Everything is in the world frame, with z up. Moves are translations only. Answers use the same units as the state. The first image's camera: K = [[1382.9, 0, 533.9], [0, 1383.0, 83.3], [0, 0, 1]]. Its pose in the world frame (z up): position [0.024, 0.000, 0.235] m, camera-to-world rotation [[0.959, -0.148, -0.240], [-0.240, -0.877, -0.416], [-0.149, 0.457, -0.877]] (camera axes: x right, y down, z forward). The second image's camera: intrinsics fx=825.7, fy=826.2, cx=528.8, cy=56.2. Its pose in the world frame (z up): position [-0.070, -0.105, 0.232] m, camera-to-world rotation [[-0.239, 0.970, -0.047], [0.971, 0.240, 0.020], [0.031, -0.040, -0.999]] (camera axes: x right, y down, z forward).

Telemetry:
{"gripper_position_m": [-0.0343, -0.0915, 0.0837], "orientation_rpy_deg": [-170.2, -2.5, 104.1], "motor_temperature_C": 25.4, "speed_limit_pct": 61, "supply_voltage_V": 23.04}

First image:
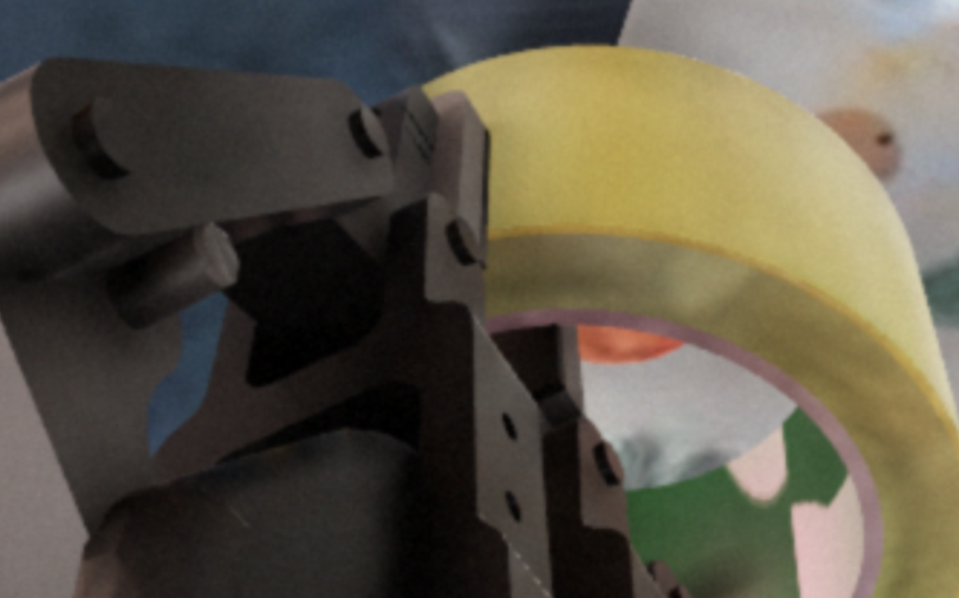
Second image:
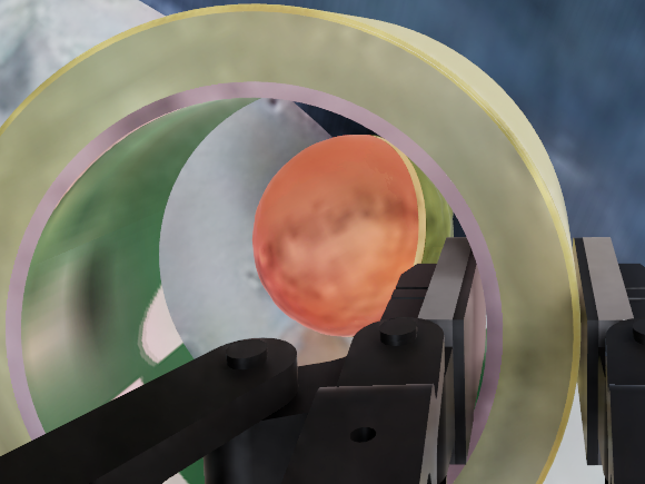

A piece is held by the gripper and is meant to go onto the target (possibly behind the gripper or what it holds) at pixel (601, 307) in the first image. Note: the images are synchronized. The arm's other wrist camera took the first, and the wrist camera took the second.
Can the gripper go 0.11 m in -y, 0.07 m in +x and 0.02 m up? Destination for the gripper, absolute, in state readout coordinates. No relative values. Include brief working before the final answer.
Now at [-0.0343, -0.0915, 0.0837]
Move by [0.0700, -0.1100, 0.0200]
x: -0.0343 + 0.0700 = 0.0357
y: -0.0915 - 0.1100 = -0.2015
z: 0.0837 + 0.0200 = 0.1037
Final answer: [0.0357, -0.2015, 0.1037]
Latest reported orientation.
[-170.2, -2.5, 104.1]
